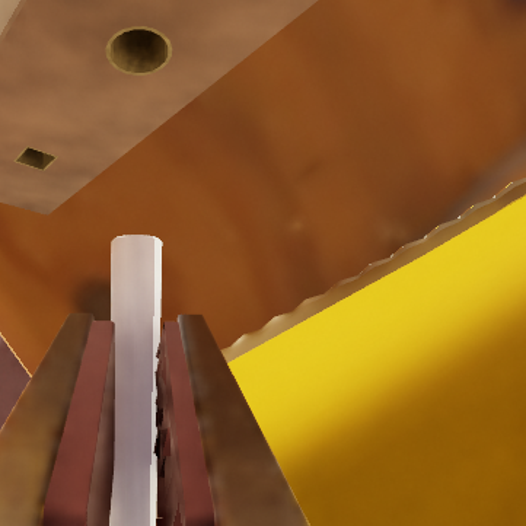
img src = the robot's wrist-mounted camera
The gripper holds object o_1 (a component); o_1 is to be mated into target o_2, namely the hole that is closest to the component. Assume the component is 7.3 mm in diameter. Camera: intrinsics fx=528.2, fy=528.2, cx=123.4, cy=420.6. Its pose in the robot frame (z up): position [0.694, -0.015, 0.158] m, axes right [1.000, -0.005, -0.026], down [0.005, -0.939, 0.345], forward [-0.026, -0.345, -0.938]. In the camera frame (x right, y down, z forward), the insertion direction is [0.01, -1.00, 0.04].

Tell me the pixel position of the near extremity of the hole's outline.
[139, 29]

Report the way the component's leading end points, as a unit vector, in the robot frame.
[0.01, 0.98, -0.19]

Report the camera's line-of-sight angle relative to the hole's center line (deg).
53°

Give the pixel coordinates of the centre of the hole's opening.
[138, 52]

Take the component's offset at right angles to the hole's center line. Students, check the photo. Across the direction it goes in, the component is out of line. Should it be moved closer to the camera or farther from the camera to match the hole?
Closer

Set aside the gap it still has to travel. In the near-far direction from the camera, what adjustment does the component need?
Move it nearer the camera.

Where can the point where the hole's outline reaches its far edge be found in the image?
[138, 73]

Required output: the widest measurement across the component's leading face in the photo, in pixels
51 px

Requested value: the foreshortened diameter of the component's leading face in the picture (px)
9 px

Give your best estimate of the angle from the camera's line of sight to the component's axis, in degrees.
80°

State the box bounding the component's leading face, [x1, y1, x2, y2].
[111, 234, 162, 243]

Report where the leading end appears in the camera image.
[136, 239]

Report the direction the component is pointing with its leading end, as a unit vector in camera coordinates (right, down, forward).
[0.01, -0.99, -0.16]

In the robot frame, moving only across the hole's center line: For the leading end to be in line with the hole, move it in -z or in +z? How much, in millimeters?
+z, 1 mm

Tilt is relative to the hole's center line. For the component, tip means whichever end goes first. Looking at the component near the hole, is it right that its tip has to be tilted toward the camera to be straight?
No

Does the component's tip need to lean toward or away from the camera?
It needs to lean away from the camera.

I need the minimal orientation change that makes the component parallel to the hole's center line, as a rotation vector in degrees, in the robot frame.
[-12, 0, 1]

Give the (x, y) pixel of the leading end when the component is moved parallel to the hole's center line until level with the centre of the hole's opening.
[137, 60]
